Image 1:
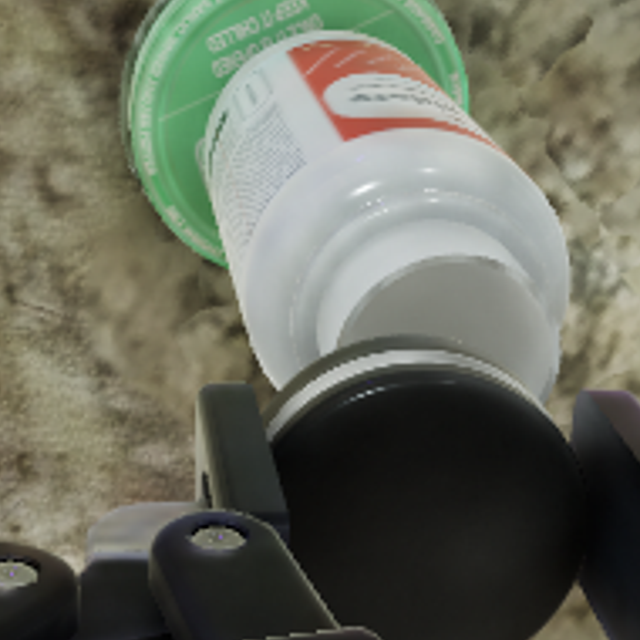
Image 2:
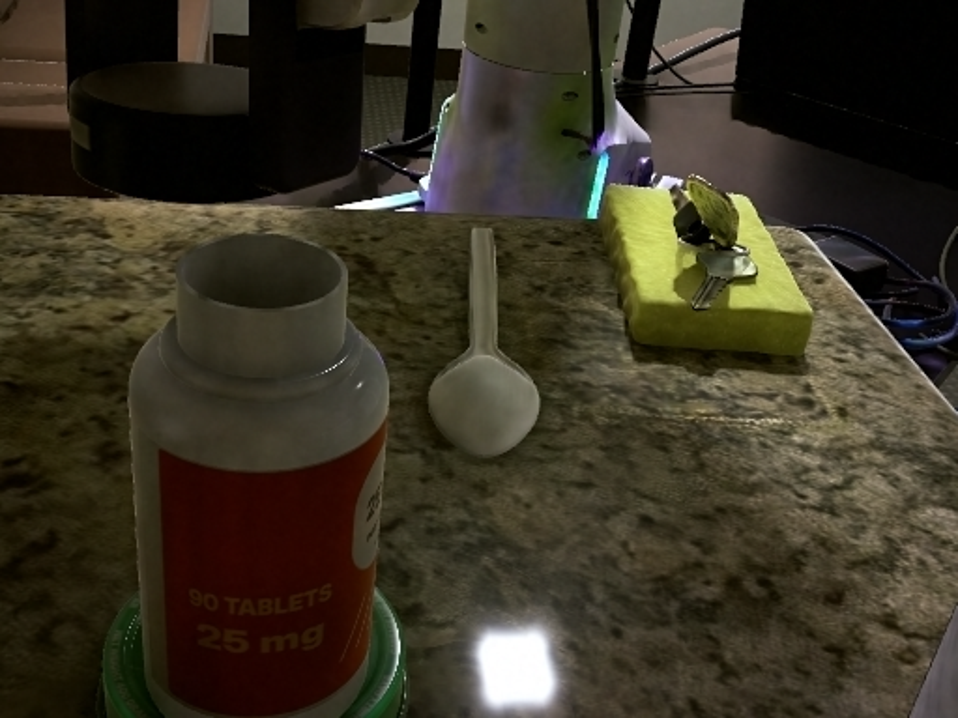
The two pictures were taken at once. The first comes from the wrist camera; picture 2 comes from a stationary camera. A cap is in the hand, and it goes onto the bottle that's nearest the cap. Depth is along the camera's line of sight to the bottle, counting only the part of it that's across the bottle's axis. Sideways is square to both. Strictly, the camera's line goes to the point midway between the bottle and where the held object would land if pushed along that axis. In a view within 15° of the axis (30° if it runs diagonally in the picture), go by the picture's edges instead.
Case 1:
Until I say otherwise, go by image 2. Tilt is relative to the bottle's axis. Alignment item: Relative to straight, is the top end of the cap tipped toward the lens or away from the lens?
The top end is tipped 5° away from the lens.
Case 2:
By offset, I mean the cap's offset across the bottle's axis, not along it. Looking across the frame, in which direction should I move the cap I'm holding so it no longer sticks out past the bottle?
To the right.
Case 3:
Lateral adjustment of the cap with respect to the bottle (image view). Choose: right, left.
Right
